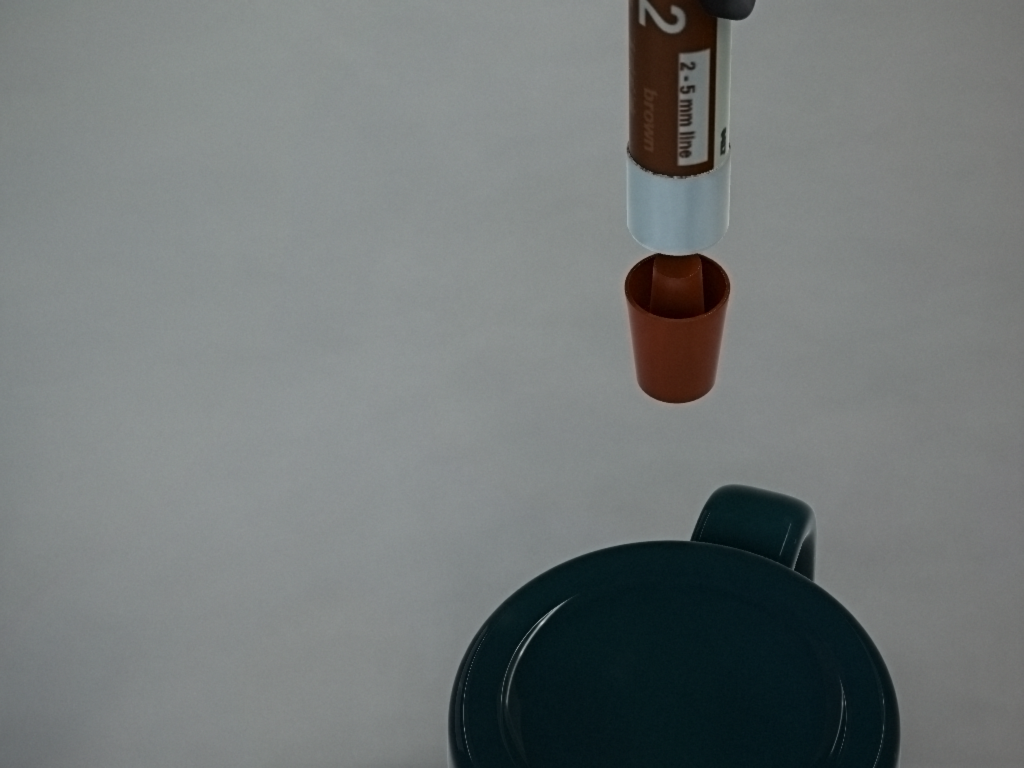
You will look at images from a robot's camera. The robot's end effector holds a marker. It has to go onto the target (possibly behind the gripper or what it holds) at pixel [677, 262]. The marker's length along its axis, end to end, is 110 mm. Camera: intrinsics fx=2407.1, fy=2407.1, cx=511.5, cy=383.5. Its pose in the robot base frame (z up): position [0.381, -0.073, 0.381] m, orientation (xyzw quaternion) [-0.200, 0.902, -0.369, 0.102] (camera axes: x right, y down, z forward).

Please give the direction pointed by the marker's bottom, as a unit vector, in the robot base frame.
[-0.03, 0.07, -1.00]

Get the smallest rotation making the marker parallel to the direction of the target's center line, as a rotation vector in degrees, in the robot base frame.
[-4, -2, 0]

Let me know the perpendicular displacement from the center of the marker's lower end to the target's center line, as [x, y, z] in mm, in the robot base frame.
[-0.1, 0.1, 0.0]

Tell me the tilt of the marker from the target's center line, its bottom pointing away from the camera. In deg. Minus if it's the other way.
-4.5

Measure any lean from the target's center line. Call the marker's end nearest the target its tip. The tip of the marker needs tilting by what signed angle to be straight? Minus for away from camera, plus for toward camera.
-4.5°
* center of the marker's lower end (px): (677, 226)
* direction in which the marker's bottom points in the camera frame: [0.03, 0.76, 0.65]
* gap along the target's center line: 8.2 mm
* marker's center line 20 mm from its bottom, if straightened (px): (679, 137)
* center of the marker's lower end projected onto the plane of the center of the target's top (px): (677, 261)
